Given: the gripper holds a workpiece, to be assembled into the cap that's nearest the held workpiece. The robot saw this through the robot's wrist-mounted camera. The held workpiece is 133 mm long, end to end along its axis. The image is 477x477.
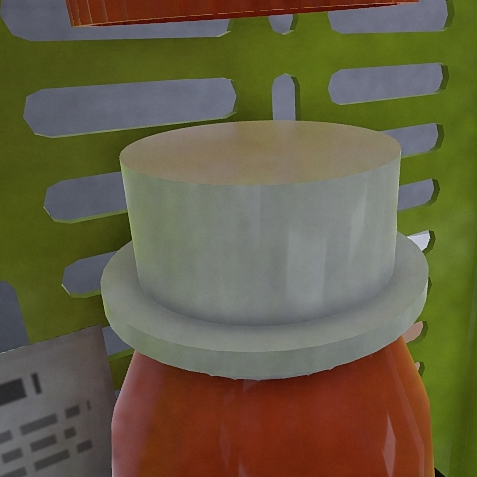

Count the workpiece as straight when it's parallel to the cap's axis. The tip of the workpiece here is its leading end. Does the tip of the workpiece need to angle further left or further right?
Further left
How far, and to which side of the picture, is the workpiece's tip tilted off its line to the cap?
3° to the right
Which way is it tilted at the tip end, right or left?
right
